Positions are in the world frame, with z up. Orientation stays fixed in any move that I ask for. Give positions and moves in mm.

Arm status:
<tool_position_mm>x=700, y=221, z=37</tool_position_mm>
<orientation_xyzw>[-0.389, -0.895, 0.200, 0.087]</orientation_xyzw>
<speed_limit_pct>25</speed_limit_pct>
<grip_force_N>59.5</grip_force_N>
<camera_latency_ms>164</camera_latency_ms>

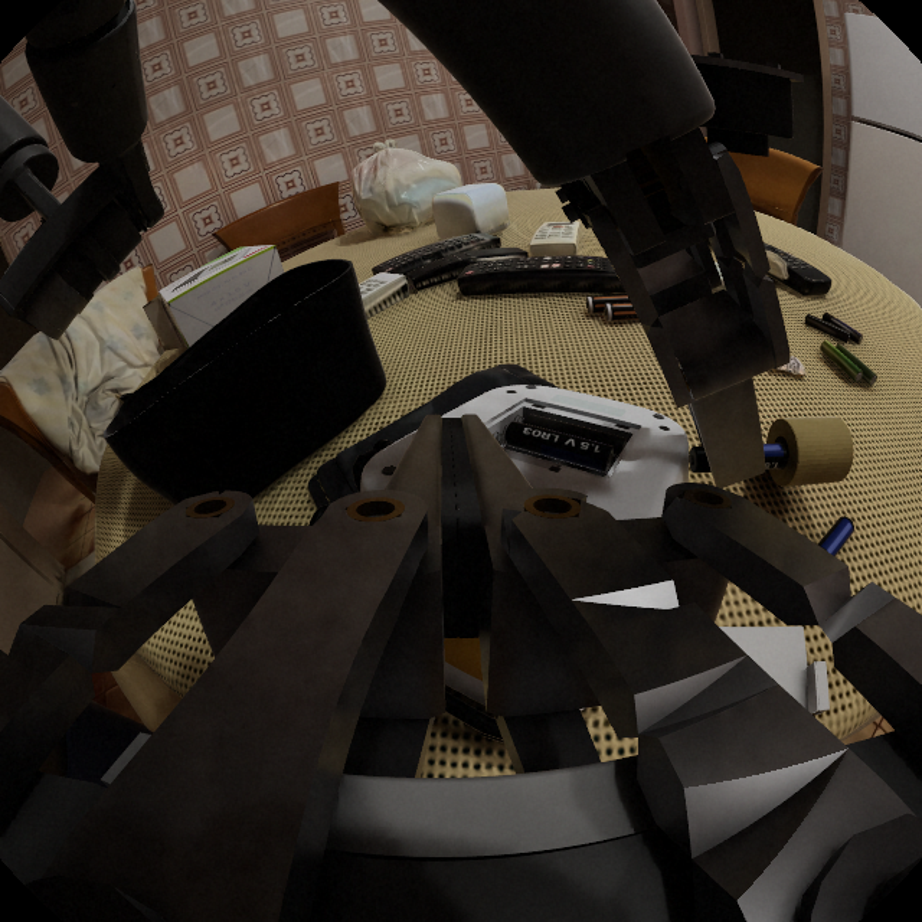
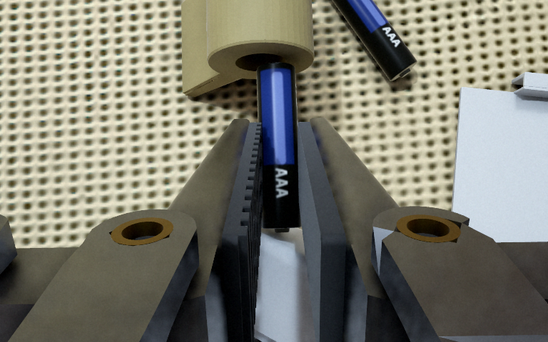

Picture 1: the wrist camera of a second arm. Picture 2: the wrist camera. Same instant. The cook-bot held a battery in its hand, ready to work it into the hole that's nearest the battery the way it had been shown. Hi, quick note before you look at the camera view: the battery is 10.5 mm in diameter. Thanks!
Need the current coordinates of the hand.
x=700, y=221, z=37

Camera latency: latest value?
164 ms
